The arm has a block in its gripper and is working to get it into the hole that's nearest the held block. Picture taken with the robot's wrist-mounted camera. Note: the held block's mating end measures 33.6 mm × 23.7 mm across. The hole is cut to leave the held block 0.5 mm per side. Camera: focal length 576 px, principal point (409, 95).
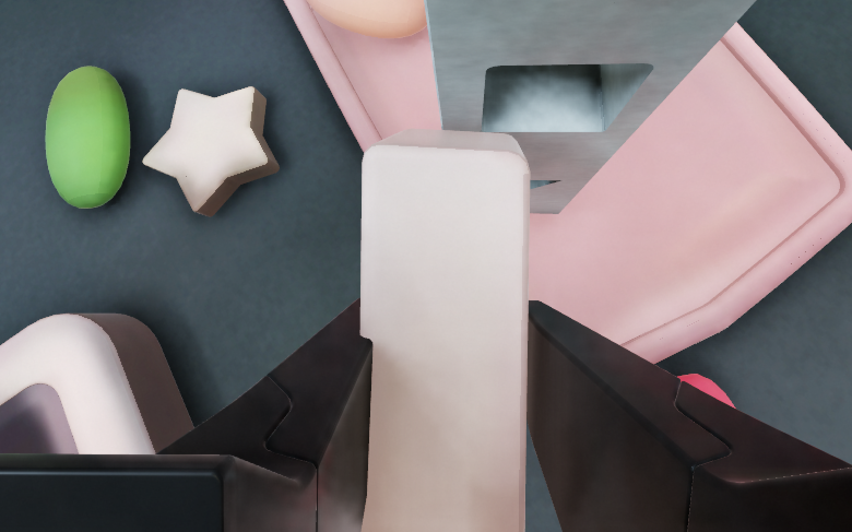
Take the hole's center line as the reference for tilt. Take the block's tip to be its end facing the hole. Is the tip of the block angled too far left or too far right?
Too far right
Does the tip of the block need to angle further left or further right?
Further left
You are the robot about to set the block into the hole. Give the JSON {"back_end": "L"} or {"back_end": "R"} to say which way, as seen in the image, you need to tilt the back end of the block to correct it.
{"back_end": "R"}
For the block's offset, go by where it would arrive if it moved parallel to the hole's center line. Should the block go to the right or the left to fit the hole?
It should go to the right.
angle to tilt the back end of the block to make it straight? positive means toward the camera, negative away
+21.5°
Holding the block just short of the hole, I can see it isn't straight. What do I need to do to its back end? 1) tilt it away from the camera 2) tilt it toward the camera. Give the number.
2
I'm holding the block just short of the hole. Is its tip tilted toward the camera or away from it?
Toward the camera.
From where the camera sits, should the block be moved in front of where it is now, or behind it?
behind
